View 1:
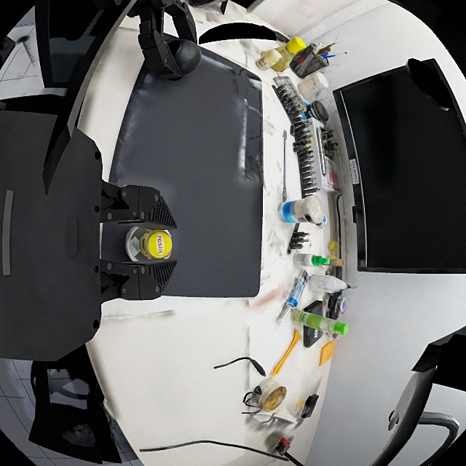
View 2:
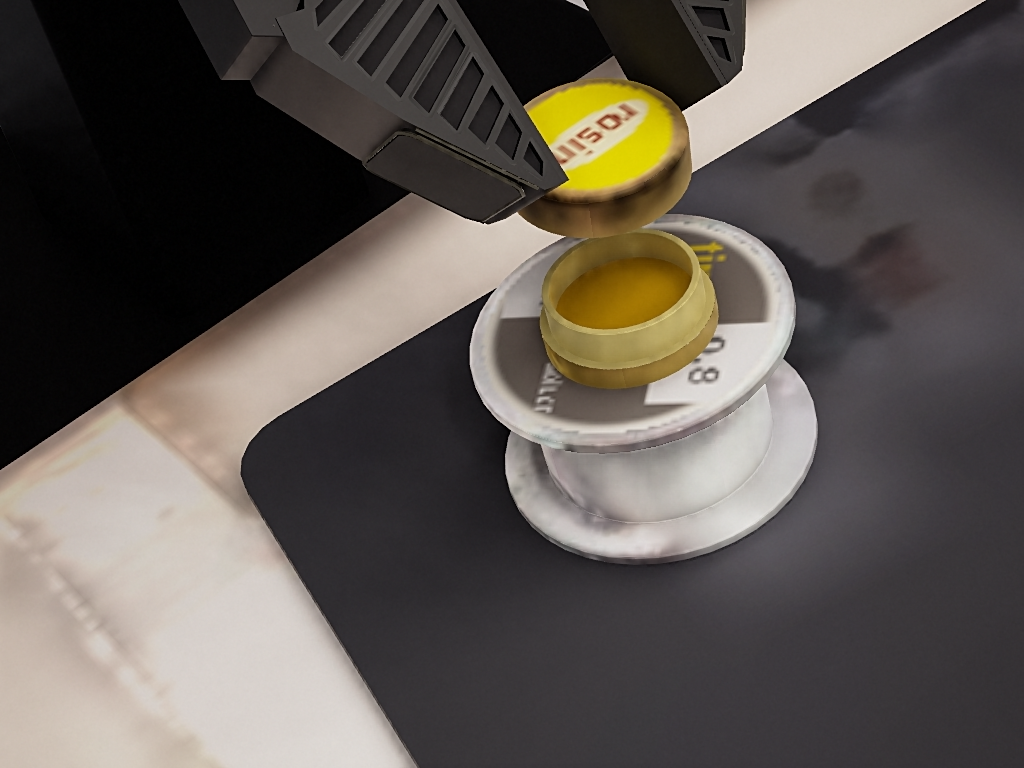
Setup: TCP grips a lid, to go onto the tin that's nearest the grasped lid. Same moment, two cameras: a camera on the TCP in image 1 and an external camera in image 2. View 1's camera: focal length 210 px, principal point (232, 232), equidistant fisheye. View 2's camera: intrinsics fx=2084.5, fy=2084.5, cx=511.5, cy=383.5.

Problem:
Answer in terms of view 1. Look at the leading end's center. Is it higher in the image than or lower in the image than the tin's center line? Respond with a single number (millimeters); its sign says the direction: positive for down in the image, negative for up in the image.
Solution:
-0.7
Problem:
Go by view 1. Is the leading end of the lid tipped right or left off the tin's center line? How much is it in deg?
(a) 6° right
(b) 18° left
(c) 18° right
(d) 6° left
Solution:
d
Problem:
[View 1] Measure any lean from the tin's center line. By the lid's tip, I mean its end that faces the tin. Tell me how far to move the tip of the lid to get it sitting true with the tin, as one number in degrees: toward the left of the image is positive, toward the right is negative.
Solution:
-6°
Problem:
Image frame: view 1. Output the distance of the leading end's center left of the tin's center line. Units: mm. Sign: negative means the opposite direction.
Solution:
0.2
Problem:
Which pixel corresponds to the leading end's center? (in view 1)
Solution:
(157, 244)
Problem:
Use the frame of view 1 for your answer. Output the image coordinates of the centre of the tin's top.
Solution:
(152, 244)
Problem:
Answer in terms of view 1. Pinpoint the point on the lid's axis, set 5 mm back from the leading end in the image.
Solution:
(159, 244)
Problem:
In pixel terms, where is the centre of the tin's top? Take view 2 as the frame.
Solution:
(620, 279)
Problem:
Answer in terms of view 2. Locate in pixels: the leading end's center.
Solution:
(598, 173)
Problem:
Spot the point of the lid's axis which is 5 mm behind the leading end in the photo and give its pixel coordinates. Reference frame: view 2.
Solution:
(594, 149)
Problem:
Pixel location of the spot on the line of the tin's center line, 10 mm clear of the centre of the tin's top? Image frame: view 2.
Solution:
(609, 233)
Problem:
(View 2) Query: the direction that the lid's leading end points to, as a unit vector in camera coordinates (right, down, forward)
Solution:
[0.13, 0.68, 0.73]
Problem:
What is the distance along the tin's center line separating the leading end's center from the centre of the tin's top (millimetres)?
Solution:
22.0
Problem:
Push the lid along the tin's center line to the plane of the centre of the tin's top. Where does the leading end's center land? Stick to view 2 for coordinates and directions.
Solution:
(622, 276)
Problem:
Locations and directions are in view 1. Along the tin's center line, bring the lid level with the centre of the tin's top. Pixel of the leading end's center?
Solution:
(152, 244)
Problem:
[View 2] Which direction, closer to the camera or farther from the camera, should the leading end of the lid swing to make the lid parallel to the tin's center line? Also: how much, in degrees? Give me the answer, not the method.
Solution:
5° closer
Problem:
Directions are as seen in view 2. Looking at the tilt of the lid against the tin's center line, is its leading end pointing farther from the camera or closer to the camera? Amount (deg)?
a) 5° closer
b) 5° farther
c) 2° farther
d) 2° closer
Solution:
b
